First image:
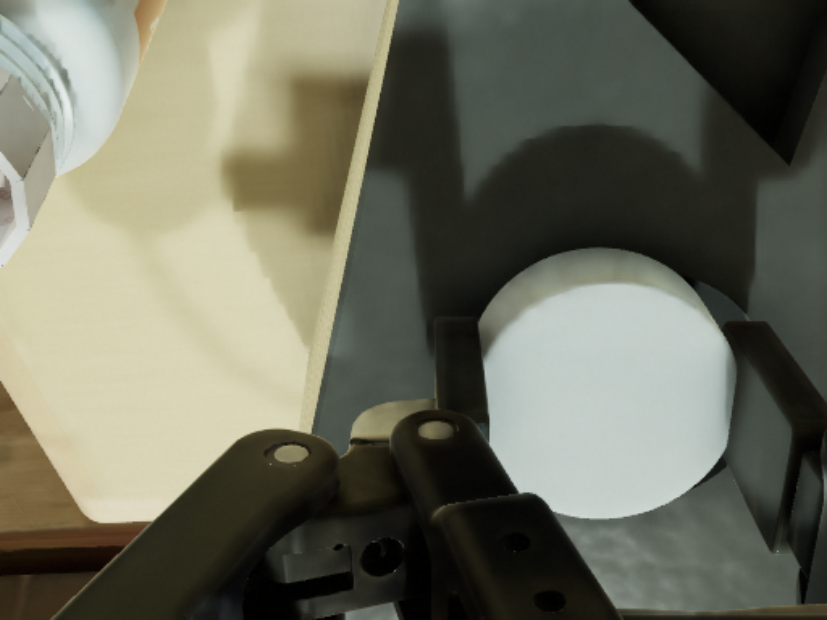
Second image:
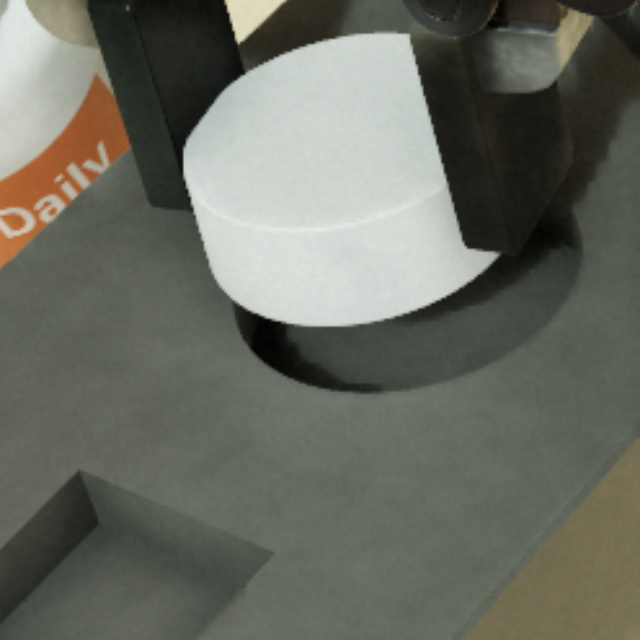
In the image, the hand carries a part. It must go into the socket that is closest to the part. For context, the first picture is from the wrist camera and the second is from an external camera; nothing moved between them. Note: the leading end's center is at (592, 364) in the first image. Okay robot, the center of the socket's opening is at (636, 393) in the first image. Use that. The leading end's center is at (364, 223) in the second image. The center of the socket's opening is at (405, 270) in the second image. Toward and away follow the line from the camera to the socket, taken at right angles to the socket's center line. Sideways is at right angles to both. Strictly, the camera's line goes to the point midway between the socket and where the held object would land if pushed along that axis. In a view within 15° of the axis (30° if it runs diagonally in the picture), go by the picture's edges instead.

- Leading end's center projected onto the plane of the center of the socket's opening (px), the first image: (590, 360)
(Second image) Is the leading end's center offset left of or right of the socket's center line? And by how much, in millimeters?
3.6 mm left
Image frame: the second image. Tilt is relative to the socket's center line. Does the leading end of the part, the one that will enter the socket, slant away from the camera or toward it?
toward
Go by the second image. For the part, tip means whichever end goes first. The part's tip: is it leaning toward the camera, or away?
toward
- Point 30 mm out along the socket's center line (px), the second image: (358, 97)
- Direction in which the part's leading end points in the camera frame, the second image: [0.28, 0.76, 0.58]
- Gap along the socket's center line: 1.6 mm
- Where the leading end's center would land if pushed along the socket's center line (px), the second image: (367, 231)
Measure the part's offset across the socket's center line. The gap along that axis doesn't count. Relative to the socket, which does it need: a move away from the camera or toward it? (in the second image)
toward
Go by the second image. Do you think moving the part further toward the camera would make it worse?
No
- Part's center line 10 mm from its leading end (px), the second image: (349, 166)
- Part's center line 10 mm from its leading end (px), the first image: (599, 388)
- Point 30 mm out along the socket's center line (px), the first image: (671, 482)
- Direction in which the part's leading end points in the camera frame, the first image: [0.04, -0.36, 0.93]
